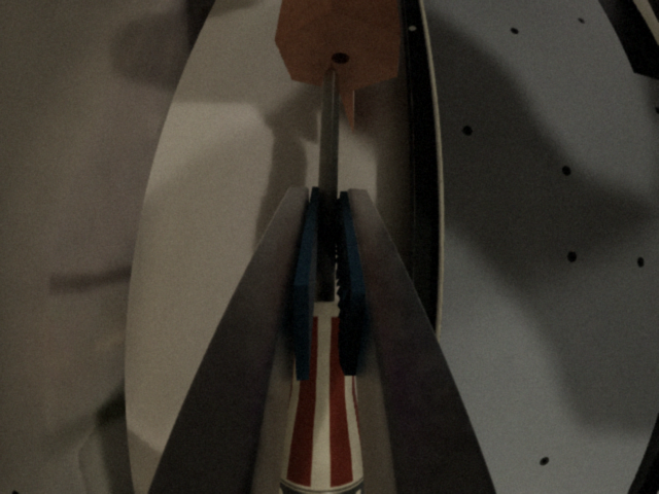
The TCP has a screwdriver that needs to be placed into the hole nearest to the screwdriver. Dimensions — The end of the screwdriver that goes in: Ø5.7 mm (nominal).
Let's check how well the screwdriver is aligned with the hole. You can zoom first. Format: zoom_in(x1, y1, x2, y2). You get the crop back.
zoom_in(260, 20, 370, 130)
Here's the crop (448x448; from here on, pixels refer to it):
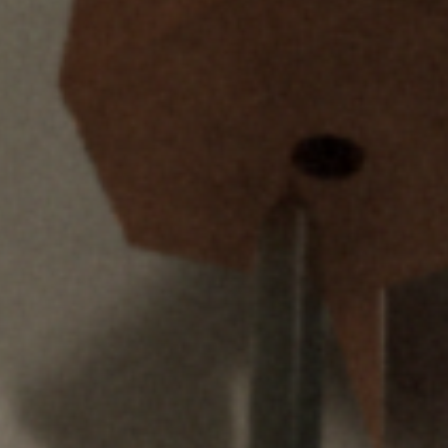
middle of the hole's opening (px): (327, 157)
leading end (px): (293, 170)
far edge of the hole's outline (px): (325, 179)
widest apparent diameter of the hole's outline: 75 px
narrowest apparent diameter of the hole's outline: 44 px
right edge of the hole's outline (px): (364, 159)
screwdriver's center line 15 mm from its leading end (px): (287, 310)
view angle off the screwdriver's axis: 50°
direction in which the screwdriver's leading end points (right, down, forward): [0.03, -0.99, 0.10]
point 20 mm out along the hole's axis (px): (320, 343)
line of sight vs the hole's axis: 50°
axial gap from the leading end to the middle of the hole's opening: 3.2 mm
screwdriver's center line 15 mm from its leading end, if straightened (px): (286, 311)
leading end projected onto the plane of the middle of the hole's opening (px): (294, 142)

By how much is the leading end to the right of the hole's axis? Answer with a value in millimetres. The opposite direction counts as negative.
-2.8

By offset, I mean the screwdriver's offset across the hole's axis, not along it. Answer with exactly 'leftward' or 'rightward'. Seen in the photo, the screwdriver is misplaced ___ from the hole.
leftward

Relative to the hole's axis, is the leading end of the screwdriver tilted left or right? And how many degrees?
0°

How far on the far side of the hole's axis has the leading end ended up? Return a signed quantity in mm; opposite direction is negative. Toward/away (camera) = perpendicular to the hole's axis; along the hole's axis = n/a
-2.0

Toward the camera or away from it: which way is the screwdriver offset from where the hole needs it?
Toward
